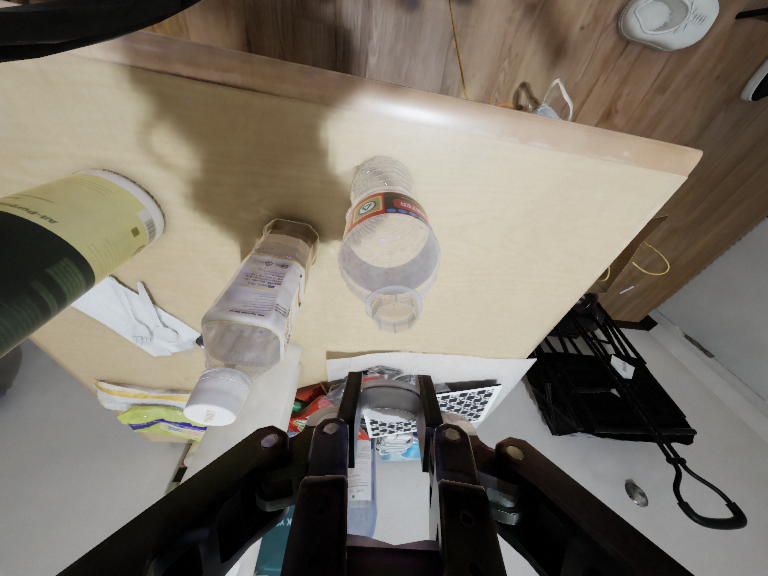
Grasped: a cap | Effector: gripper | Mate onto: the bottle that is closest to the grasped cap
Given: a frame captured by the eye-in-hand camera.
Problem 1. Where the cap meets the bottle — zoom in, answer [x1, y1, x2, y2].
[290, 200, 490, 400]
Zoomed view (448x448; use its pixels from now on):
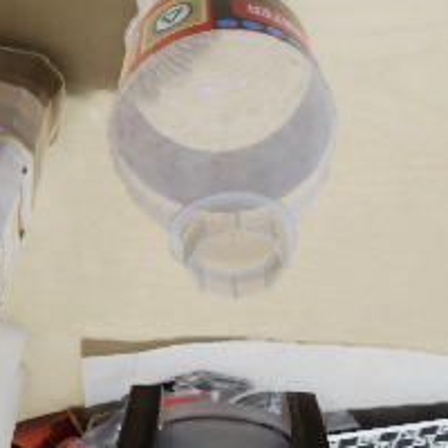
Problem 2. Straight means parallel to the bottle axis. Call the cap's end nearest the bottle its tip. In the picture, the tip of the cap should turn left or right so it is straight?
left
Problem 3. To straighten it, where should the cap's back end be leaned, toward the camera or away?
It should be leaned toward the camera.
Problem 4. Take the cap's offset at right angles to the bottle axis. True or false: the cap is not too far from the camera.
False
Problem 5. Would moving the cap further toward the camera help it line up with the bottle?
Yes
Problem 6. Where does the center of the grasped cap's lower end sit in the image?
(222, 423)
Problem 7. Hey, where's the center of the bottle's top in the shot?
(237, 267)
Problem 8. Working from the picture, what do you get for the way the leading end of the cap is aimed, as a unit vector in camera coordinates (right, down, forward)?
[0.04, -0.74, 0.67]
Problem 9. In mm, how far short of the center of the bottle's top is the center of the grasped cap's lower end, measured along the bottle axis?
27.0 mm
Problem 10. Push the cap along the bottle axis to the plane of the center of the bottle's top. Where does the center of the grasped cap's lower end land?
(217, 321)
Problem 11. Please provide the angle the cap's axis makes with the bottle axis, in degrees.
8.9°
